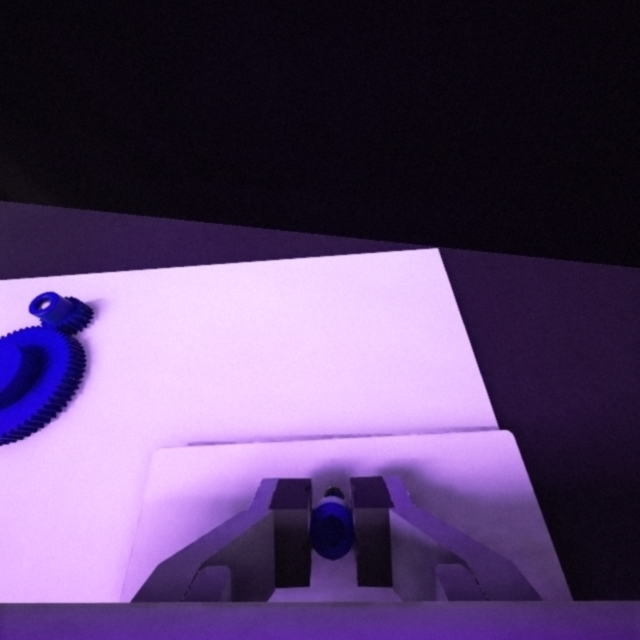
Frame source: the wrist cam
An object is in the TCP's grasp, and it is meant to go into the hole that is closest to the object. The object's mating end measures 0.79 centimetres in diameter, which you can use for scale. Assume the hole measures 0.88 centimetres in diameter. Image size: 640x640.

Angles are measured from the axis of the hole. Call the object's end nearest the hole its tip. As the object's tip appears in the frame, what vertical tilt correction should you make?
Tip tilted down

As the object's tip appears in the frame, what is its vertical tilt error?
Tip tilted up

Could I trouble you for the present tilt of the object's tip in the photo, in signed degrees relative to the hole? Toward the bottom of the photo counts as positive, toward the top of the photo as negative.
-5.7°
